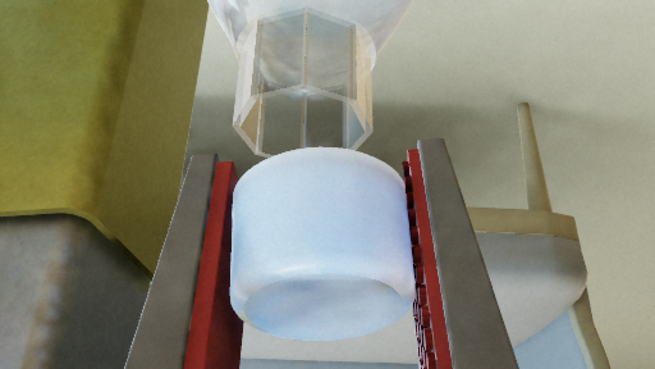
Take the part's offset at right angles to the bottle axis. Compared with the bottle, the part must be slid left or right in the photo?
Left
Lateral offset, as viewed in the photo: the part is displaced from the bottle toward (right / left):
Right
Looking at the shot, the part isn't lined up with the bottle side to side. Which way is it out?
Right
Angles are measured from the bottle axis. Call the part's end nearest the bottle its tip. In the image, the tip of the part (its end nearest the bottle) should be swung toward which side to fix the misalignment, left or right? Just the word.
right
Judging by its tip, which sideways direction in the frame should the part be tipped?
Right
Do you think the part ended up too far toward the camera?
No
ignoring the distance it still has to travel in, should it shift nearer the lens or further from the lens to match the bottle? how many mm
nearer the lens, 3.6 mm
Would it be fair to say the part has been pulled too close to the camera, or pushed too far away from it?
pushed
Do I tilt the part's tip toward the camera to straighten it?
Yes.
